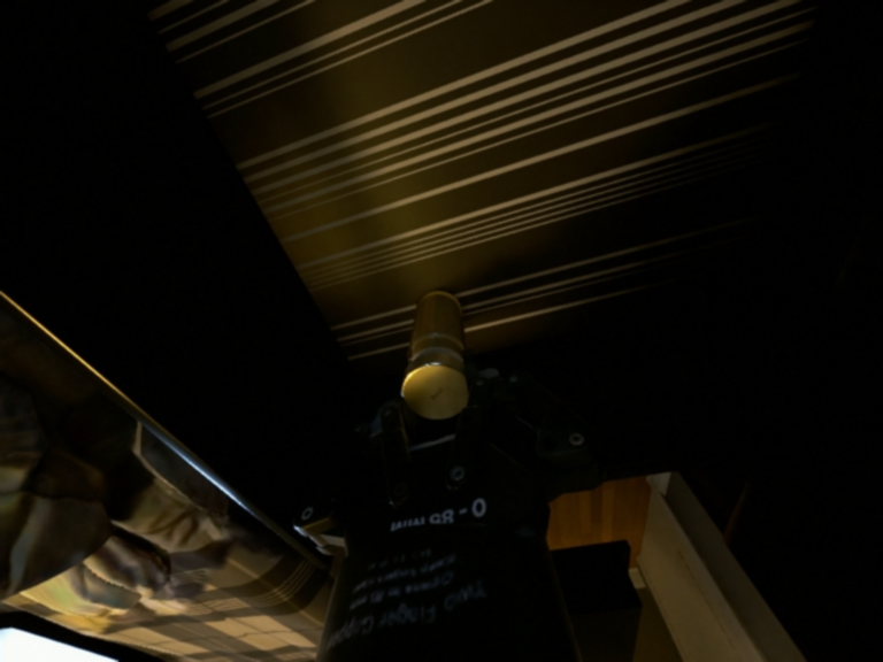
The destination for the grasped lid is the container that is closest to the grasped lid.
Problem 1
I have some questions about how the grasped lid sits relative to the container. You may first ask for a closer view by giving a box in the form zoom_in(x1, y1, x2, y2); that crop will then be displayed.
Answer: zoom_in(370, 320, 490, 440)
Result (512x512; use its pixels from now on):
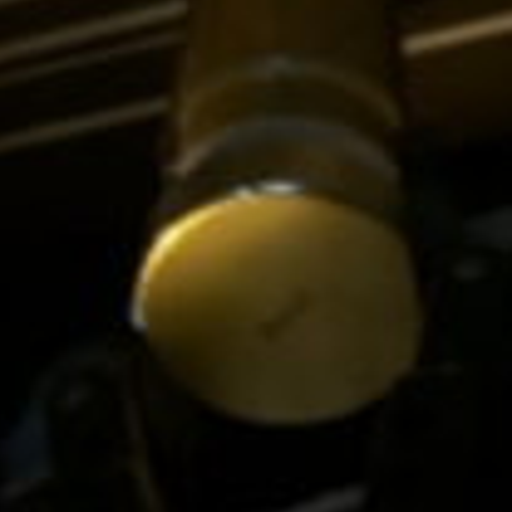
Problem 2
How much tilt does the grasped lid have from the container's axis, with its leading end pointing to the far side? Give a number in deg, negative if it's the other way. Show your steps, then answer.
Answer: If it were straight, the grasped lid would be seen about 42° from end-on
It's seen about 37° from end-on
Its rear end leans 42 - 37 = 5° to the near side, so its leading end points to the far side
=> 5
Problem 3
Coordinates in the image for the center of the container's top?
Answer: (288, 169)
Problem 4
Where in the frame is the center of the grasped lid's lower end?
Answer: (286, 259)
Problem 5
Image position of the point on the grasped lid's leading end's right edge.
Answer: (430, 263)
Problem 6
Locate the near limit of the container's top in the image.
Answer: (291, 66)
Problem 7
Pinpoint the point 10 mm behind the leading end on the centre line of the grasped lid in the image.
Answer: (285, 300)
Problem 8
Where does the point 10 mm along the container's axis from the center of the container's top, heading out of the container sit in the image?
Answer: (287, 207)
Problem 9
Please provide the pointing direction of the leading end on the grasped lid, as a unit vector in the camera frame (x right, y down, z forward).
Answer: [0.00, -0.47, 0.88]
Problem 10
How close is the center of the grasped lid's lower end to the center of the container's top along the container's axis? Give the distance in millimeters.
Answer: 23.2 mm
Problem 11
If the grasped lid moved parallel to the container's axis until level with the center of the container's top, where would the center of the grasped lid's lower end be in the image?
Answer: (289, 166)
